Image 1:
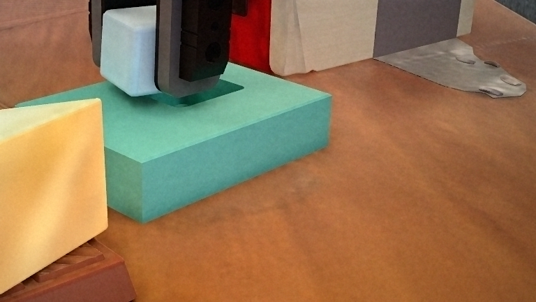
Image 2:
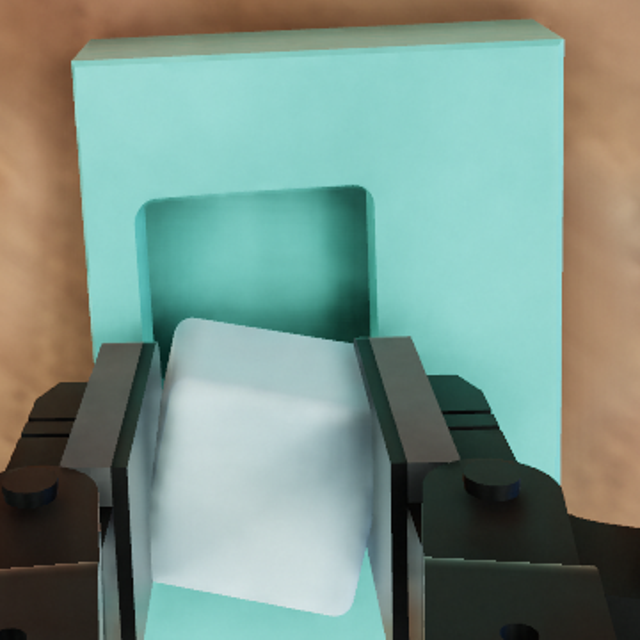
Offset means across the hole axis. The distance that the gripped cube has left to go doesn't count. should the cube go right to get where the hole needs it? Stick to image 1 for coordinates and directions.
yes
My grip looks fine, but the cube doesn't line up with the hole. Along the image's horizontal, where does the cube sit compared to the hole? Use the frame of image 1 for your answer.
To the left of it.
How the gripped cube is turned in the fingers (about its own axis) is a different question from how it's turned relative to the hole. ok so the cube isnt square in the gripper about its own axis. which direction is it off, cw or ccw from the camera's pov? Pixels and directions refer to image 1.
cw
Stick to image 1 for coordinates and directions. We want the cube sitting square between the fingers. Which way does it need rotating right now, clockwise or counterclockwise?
It needs rotating counterclockwise, by 14°.
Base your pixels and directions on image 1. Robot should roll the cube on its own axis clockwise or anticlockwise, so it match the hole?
anticlockwise
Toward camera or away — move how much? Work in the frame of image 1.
8.3 mm away from the camera.
